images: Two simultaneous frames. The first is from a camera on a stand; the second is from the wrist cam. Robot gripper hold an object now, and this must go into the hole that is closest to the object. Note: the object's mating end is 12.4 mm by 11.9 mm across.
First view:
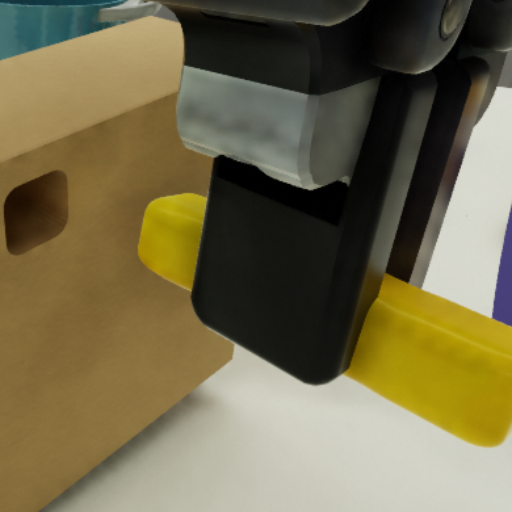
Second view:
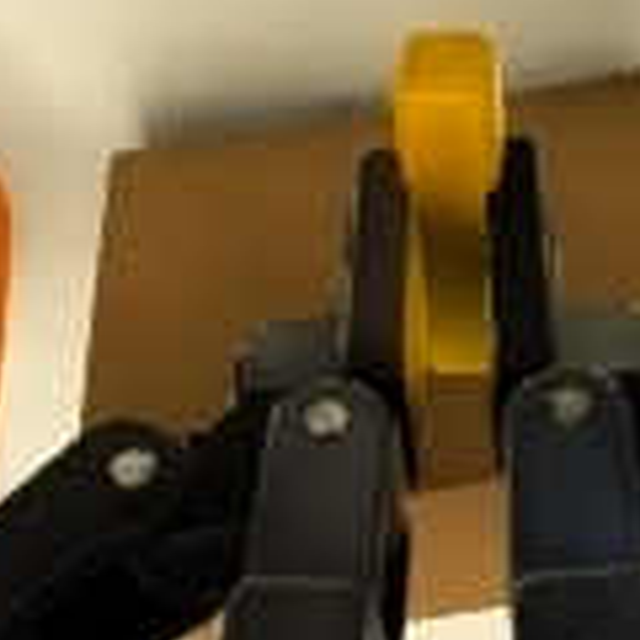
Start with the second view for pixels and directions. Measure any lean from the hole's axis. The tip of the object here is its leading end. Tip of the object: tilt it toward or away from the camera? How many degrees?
Toward, 3°
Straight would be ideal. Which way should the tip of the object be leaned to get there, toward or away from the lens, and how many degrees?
Toward the lens, 3°
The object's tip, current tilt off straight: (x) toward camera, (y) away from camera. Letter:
y
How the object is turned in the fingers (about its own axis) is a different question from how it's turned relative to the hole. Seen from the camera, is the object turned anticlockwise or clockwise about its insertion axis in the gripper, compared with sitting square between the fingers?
Clockwise
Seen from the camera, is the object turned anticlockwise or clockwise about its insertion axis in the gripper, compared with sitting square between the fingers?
Clockwise
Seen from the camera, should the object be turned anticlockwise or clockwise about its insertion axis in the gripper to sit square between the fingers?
Anticlockwise
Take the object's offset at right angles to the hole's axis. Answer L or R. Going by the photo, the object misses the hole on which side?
L
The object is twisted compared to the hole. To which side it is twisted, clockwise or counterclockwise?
Clockwise
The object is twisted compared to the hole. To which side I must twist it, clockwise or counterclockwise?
Counterclockwise
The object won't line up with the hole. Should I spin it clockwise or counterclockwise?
Spin it 14° counterclockwise.
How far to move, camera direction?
4.0 mm away from the camera.
